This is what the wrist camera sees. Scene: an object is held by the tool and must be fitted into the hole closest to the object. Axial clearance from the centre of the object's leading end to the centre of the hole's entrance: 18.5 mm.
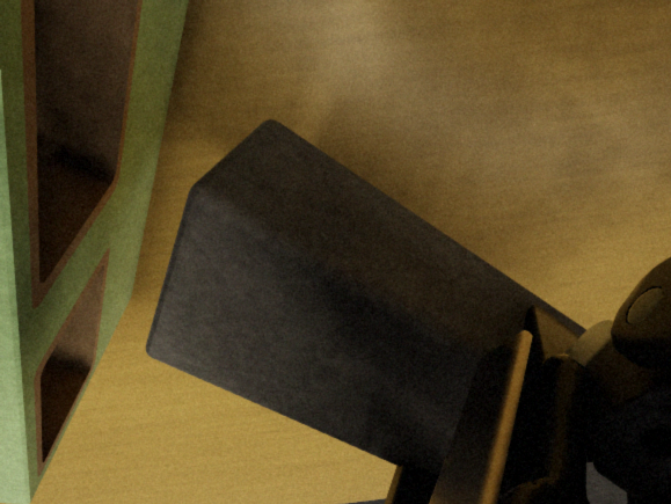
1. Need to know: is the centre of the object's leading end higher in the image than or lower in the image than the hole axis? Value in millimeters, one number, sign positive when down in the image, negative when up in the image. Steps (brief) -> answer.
Leading end at (200, 239), hole at (90, 108)
Gap along the axis ≈ 18.5 mm
Pushed straight in, it lands at (92, 199)
Its miss has a component of 82.8 px down in the image
Scale that way ≈ 5.96 px/mm
Offset = 82.8 / 5.96 = 13.9 mm
=> 13.9
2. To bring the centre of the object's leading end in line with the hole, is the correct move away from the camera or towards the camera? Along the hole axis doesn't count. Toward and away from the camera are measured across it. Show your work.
Leading end at (200, 239), hole at (90, 108)
Gap along the axis ≈ 18.5 mm
Pushed straight in, it lands at (92, 199)
Its miss has a component of 30.2 px away from the camera
Scale that way ≈ 1.74 px/mm
Offset = 30.2 / 1.74 = 17.4 mm
=> towards
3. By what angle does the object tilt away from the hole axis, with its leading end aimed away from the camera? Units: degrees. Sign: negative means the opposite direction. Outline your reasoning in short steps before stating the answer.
If it were straight, the object would be seen about 88° from end-on
It's seen about 80° from end-on
Its back end leans 88 - 80 = 8° towards the camera, so its leading end points away from the camera
=> 8
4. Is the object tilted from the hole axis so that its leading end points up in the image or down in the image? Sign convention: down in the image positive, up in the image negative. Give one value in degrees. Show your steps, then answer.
Leading end at (200, 239)
50 mm back along its center line: (405, 348)
If it were straight, that would be at (410, 314)
The difference has a component of 30.2 px down in the image
At about 3.94 px/mm, that's 30.2 / 3.94 = 7.7 mm
Its back end leans asin(7.7 / 50) = 9° that way, so its leading end points up in the image
=> -9
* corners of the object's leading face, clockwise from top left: (186, 184), (268, 111), (209, 269), (138, 356)
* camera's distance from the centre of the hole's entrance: 9.2 cm
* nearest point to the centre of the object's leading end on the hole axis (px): (221, 167)
